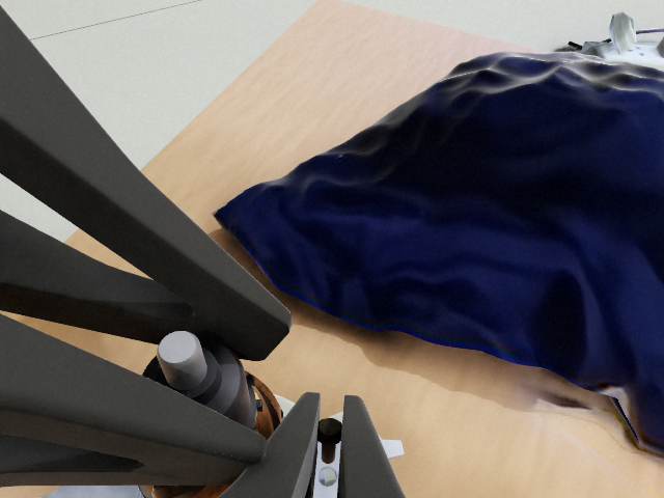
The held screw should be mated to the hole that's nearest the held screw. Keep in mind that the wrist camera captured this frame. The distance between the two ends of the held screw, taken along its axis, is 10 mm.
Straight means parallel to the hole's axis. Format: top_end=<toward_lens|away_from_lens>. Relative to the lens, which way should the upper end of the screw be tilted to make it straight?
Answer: top_end=toward_lens
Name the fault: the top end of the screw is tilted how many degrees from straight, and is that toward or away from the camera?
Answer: 16 degrees away from the camera
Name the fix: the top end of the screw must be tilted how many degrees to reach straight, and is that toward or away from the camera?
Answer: 16 degrees toward the camera
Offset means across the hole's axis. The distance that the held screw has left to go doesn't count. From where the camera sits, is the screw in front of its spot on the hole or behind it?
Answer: in front
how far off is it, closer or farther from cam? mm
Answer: closer, 1.9 mm
